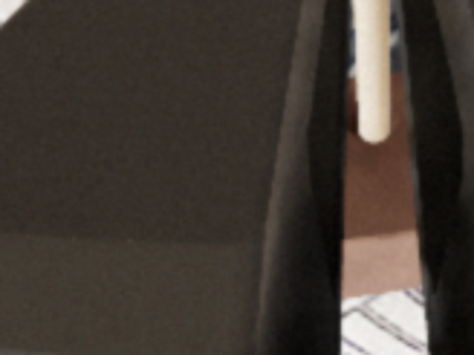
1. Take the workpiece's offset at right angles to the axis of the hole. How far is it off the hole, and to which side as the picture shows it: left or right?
1.8 mm to the right
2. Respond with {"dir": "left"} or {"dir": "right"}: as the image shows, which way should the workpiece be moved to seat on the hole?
{"dir": "left"}
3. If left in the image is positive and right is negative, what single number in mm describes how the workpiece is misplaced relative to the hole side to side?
-1.8 mm
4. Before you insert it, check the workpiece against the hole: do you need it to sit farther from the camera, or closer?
Farther
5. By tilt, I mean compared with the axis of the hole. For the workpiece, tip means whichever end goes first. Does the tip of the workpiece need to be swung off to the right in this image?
No.
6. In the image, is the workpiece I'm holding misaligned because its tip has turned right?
Yes
